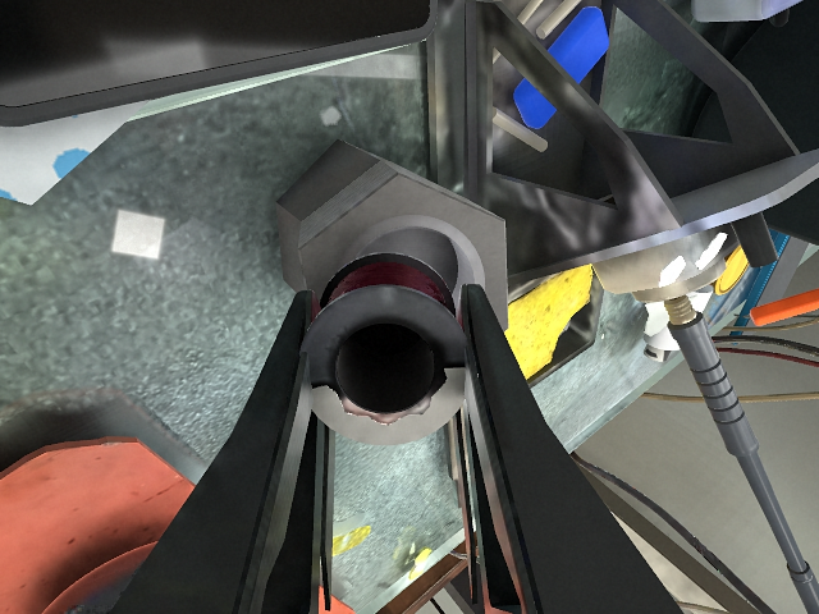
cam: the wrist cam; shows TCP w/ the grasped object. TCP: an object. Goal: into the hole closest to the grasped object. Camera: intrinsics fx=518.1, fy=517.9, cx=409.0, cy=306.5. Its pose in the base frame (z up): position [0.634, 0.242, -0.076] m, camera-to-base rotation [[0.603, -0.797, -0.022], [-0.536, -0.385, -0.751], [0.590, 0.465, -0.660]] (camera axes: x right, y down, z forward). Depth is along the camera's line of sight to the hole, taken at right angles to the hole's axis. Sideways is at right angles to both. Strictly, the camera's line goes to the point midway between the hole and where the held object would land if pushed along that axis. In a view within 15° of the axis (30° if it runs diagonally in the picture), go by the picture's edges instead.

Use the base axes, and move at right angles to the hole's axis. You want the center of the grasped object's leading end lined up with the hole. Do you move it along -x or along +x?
+x

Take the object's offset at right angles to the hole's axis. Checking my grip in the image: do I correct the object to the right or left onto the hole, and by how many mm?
Right, 7 mm

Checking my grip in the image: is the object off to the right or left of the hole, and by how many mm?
Left, 7 mm

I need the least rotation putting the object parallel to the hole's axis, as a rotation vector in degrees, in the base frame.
[7, 4, -1]

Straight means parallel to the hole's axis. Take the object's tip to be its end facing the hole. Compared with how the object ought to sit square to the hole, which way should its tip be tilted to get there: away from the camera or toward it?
Toward it

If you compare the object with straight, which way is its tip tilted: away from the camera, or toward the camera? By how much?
Away from the camera, 4 degrees

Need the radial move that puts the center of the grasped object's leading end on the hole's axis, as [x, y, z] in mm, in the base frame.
[6.4, -2.7, 2.5]

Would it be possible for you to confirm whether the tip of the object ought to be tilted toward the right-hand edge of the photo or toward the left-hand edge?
It ought to be tilted toward the left-hand edge.

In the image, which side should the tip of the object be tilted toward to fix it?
Left

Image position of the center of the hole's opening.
x=410, y=292

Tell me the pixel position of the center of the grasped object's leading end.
x=387, y=318

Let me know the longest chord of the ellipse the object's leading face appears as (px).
137

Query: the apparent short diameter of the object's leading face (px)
127

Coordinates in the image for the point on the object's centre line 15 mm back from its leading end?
x=386, y=345

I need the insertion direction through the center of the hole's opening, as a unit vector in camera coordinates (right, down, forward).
[-0.17, -0.34, 0.92]

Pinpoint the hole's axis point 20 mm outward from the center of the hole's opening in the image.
x=427, y=323

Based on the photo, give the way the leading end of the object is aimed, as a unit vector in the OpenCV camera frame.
[-0.03, -0.33, 0.94]

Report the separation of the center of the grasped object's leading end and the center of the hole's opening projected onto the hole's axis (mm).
9

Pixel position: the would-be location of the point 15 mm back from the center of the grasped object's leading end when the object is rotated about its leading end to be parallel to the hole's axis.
x=397, y=346

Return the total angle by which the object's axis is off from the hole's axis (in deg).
8
